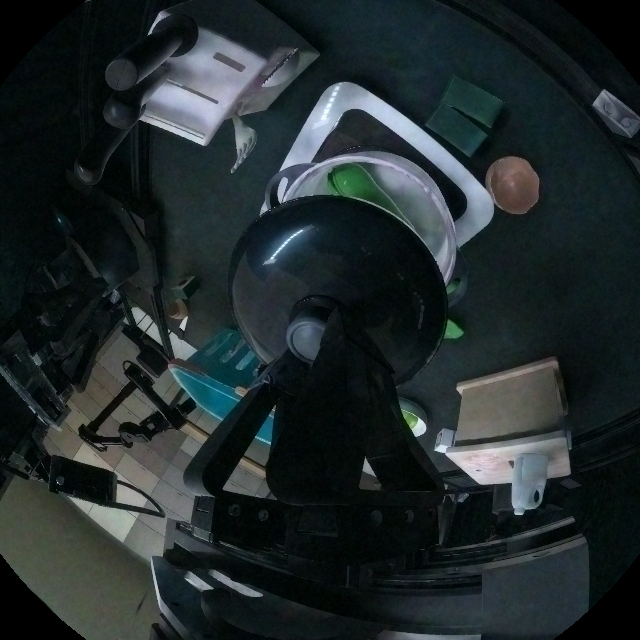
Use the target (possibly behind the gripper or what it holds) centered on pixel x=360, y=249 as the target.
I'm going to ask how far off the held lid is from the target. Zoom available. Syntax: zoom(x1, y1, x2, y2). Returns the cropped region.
zoom(160, 100, 550, 490)
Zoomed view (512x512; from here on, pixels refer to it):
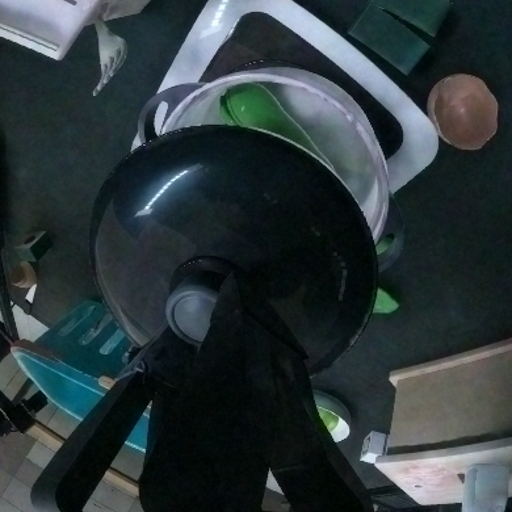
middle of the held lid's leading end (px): [223, 275]
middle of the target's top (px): [263, 196]
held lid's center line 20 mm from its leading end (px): [208, 304]
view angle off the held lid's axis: 34 deg
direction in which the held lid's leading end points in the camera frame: [0.29, -0.52, 0.80]
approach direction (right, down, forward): [0.38, -0.68, 0.63]
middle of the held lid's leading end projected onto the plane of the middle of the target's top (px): [259, 211]
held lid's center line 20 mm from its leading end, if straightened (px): [203, 312]
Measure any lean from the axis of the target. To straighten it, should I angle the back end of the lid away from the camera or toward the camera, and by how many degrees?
Away from the camera, 15 degrees
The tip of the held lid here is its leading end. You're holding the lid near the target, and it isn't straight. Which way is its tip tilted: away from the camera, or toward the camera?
away
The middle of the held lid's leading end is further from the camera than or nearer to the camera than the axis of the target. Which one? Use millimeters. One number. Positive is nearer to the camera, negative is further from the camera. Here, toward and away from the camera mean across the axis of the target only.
-9.1
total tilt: 15 deg
